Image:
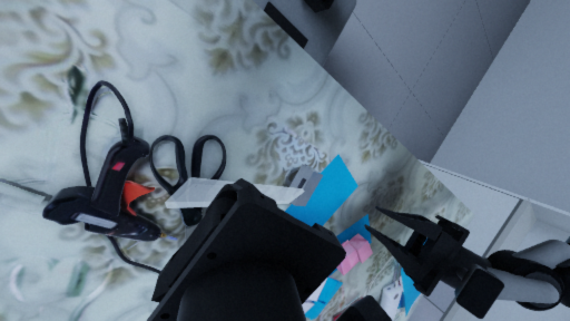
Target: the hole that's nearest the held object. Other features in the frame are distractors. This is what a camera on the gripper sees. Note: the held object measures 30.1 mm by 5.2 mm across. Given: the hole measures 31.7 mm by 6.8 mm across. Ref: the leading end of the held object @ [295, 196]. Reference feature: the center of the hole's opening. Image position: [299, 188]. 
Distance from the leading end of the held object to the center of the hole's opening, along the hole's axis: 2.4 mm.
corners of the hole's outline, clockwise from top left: [302, 177], [306, 179], [295, 198], [292, 196]
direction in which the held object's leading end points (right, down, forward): [0.46, 0.15, 0.87]
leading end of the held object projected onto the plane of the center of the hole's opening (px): [296, 196]

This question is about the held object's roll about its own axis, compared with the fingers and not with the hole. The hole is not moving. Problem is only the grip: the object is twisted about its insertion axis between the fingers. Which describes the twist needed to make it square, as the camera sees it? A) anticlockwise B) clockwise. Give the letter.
A

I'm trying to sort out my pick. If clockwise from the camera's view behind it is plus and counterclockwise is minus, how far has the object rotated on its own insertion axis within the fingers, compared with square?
13°

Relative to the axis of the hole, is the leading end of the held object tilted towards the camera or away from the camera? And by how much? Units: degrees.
away, 3°

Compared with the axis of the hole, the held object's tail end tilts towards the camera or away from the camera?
towards

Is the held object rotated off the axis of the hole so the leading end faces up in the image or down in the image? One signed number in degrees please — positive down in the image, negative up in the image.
-3

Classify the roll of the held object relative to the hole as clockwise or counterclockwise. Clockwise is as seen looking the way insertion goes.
clockwise

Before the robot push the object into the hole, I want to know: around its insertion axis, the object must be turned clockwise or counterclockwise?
Counterclockwise
